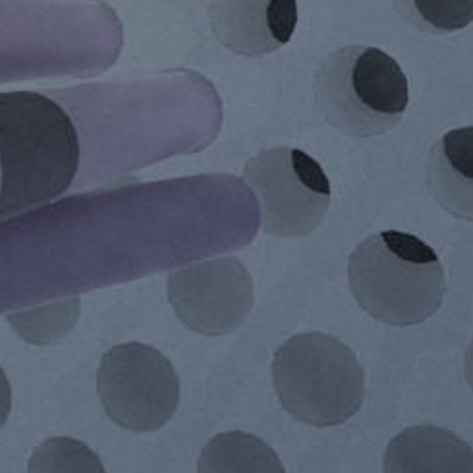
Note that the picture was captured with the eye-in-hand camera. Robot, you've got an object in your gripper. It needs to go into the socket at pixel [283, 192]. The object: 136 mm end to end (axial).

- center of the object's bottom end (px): (228, 211)
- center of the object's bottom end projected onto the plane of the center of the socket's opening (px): (233, 207)
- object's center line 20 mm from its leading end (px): (138, 230)
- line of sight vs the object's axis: 26°

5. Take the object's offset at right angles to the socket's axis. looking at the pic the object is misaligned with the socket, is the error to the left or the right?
to the left

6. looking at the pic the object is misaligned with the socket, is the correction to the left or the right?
to the right

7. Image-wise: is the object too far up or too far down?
Too far down

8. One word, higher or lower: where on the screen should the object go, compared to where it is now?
higher
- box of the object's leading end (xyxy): [191, 171, 265, 252]

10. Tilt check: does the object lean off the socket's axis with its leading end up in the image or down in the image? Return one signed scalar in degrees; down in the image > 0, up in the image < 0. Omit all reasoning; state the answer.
0

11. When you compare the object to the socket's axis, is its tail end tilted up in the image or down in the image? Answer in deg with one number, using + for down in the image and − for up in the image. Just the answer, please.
0
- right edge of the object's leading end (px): (266, 214)

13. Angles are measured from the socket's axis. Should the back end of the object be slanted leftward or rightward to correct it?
It should be slanted rightward.

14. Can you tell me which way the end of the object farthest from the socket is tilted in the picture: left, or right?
Left
